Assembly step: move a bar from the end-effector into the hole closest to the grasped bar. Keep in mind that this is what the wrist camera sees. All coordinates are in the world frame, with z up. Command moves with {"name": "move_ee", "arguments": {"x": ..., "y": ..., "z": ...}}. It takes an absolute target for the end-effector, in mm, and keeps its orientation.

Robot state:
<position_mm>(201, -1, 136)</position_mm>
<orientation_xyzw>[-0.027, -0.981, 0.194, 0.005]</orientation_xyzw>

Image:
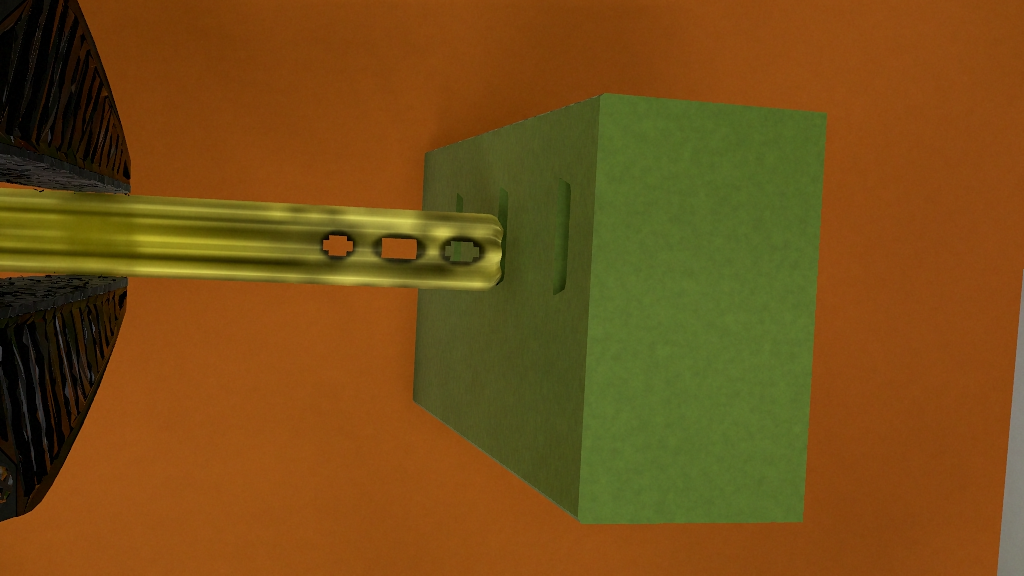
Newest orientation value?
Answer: [-0.027, -0.981, 0.194, 0.005]
